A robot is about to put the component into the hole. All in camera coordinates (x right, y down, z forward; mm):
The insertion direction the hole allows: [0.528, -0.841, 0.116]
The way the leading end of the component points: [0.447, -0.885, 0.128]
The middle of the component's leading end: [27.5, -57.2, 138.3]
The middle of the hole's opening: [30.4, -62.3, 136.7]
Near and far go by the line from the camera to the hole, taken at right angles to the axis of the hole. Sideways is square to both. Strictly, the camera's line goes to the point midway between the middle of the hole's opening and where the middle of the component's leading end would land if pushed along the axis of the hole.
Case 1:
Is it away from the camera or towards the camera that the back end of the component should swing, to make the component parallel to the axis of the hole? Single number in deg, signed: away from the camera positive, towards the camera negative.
+1

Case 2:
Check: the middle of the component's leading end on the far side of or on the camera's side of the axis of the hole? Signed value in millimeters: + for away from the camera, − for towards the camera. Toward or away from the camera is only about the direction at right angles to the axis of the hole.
+2

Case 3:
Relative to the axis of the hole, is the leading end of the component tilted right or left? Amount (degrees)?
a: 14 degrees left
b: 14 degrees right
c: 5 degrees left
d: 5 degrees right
c
